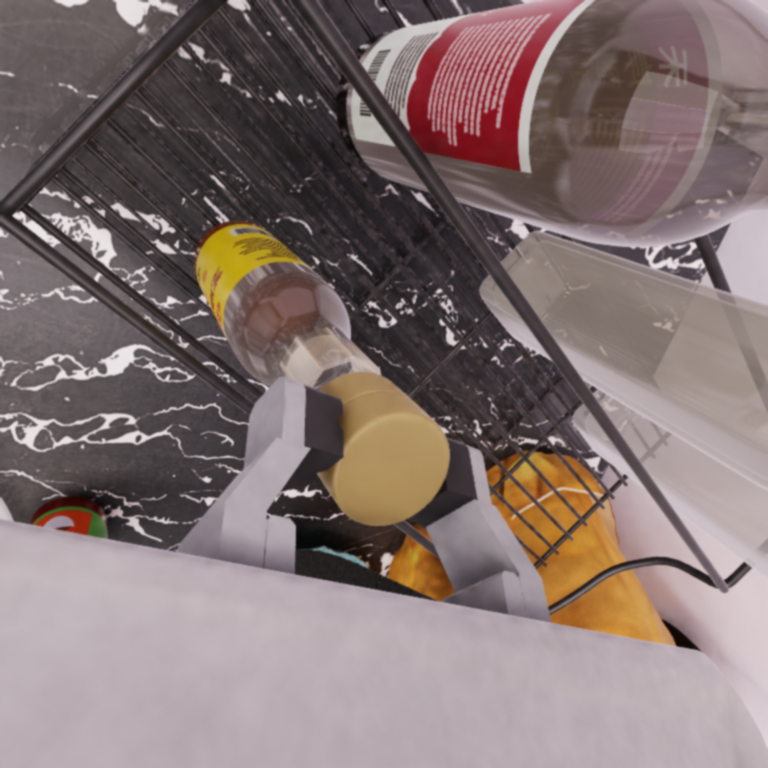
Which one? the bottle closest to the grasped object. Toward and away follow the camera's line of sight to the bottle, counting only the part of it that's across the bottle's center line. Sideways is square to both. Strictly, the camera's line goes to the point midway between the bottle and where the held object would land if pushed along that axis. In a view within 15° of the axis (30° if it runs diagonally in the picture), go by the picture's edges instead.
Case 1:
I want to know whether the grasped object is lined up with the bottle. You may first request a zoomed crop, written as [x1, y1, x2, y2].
[250, 270, 460, 480]
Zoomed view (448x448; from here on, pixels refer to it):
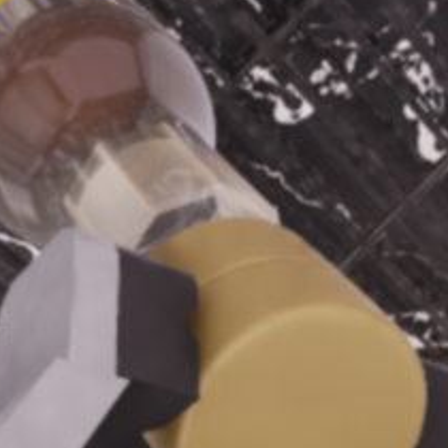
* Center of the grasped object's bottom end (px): (221, 328)
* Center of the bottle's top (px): (201, 272)
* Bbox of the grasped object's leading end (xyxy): [104, 214, 330, 435]
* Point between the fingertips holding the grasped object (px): (259, 325)
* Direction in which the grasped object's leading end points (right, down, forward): [-0.39, -0.36, 0.85]
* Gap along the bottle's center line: 7.1 mm
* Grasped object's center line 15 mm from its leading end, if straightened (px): (268, 390)
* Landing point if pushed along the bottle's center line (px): (202, 302)
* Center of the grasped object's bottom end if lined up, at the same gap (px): (221, 297)

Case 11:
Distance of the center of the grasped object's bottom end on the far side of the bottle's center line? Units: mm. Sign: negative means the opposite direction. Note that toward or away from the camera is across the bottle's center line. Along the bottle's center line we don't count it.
3.6

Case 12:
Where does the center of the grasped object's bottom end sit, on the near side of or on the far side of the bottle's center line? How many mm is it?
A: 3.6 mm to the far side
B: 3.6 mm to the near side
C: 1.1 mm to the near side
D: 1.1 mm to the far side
A

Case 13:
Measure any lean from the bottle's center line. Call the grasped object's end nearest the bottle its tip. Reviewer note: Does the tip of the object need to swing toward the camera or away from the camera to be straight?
The tip needs to swing 3° toward the camera.

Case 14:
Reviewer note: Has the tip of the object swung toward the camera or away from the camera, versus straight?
The tip has swung 3° away from the camera.
